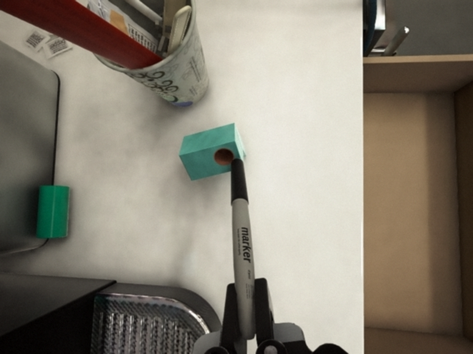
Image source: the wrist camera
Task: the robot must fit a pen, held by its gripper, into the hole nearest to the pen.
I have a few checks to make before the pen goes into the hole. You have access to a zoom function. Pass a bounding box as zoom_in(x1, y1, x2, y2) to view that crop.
zoom_in(190, 110, 290, 210)
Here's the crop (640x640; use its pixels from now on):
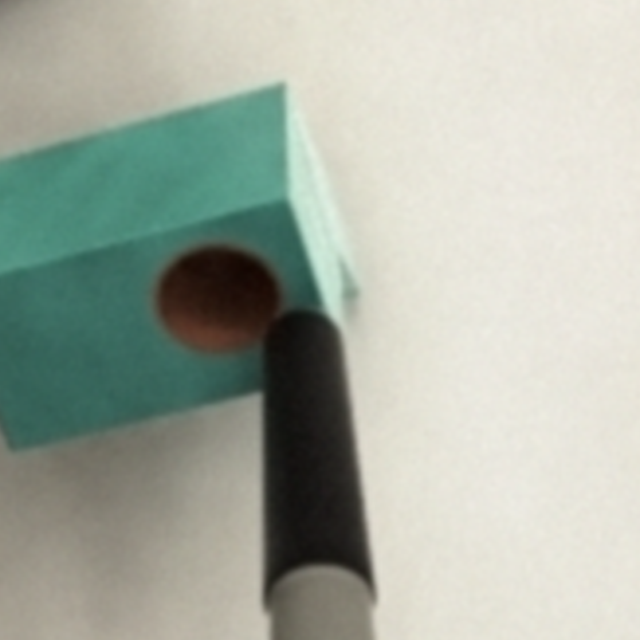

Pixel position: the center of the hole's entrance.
(218, 299)

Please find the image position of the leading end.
(302, 332)

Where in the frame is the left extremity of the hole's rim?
(158, 300)

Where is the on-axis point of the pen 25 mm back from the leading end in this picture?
(310, 449)

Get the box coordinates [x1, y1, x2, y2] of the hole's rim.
[158, 248, 278, 349]

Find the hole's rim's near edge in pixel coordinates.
(217, 248)

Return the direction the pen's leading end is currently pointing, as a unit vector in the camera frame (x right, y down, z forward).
[-0.04, -0.62, 0.79]

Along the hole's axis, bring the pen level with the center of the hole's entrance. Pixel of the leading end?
(302, 325)

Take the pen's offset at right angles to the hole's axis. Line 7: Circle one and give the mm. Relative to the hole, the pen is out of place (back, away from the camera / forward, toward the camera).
Back, away from the camera, 4 mm

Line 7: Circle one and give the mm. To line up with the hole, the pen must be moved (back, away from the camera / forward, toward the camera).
Forward, toward the camera, 4 mm

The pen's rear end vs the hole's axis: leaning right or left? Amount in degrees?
1° right

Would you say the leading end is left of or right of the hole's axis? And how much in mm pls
11 mm right

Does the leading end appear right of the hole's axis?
Yes
